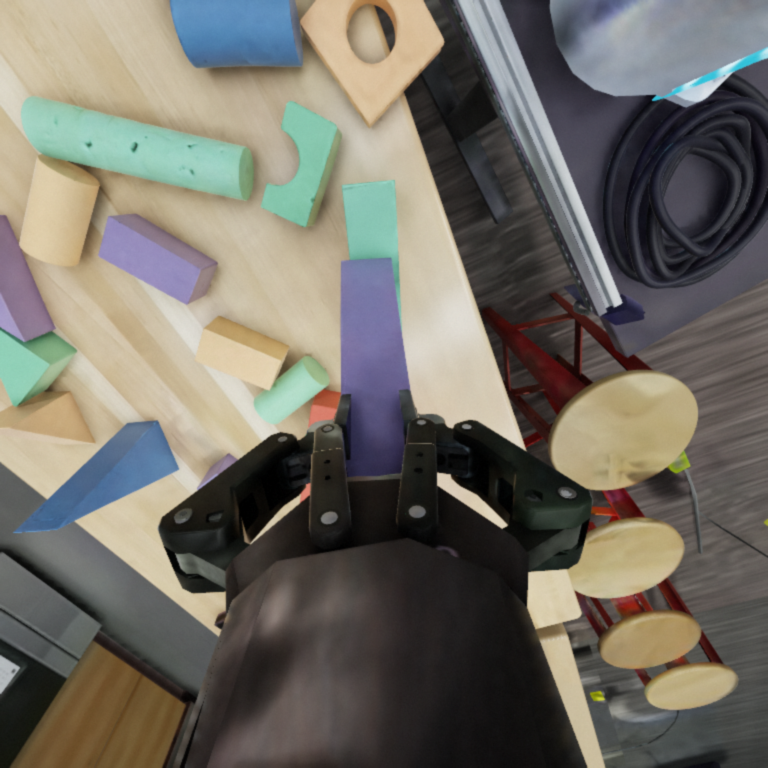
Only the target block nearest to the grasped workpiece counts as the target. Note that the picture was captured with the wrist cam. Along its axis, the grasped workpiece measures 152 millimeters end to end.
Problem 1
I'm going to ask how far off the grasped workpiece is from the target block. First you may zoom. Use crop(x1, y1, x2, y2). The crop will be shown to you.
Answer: crop(90, 70, 540, 520)
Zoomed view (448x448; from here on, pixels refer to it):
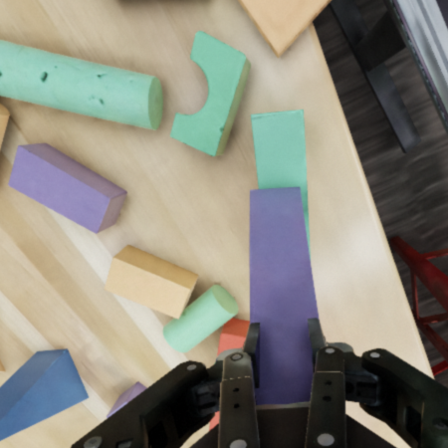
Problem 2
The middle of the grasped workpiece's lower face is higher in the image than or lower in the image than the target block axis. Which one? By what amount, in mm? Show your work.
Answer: Leading end at (278, 237), target block at (285, 222)
Gap along the axis ≈ 2.1 mm
Pushed straight on, it lands at (278, 236)
Its miss has a component of 14.2 px down in the image
Scale that way ≈ 1.26 px/mm
Offset = 14.2 / 1.26 = 11.3 mm
Answer: 11.3 mm lower
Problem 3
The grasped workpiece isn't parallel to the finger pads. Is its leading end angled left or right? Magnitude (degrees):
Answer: 0°
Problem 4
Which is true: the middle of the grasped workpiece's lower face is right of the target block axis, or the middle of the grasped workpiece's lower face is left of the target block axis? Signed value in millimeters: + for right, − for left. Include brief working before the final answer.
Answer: Leading end at (278, 237), target block at (285, 222)
Gap along the axis ≈ 2.1 mm
Pushed straight on, it lands at (278, 236)
Its miss has a component of 7.0 px left
Scale that way ≈ 1.27 px/mm
Offset = 7.0 / 1.27 = 5.5 mm
Answer: -5.5
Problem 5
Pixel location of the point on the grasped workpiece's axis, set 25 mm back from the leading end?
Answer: (278, 247)
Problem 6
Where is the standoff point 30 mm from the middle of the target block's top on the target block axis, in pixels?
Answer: (285, 232)
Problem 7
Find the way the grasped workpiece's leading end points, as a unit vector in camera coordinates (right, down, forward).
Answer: [-0.02, -0.47, 0.88]
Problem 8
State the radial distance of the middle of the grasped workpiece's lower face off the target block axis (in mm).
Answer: 12.5
